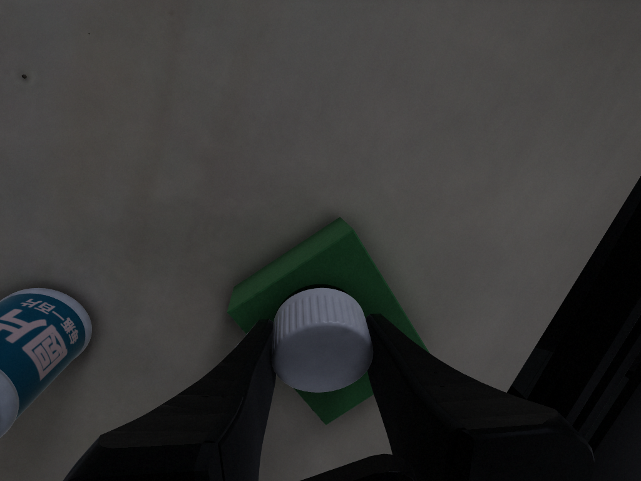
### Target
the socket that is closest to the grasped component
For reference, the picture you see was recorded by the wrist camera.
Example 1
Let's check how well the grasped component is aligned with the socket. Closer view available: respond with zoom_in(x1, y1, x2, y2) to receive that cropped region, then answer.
zoom_in(210, 240, 390, 420)
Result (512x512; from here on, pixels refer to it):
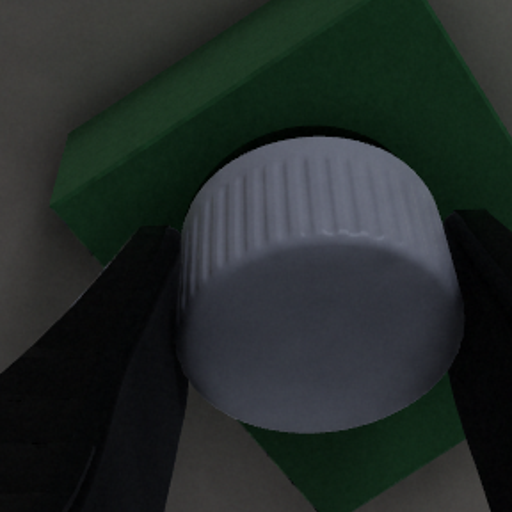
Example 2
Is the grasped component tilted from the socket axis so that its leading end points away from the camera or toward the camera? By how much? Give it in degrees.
Toward, 11°
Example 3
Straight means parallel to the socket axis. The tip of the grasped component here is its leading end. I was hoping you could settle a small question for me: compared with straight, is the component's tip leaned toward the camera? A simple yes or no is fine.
Yes
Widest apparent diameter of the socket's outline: 249 px
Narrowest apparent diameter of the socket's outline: 215 px
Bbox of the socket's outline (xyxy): [181, 126, 426, 345]
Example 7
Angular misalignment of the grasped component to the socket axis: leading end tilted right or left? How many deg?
Right, 7°
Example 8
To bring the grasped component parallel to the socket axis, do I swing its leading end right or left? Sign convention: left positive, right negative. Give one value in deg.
7
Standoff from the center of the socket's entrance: 9.8 mm
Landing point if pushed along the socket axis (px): (301, 202)
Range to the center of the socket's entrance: 13.6 cm
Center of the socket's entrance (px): (306, 239)
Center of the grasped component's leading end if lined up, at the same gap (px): (316, 277)
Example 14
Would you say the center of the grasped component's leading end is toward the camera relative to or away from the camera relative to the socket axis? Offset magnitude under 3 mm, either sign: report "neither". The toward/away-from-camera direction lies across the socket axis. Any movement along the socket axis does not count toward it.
Toward
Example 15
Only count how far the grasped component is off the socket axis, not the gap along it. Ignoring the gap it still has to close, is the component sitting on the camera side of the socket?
Yes
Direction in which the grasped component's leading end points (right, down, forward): [-0.08, -0.48, 0.87]
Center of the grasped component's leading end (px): (311, 237)
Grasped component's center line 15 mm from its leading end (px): (320, 324)
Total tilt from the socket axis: 13°
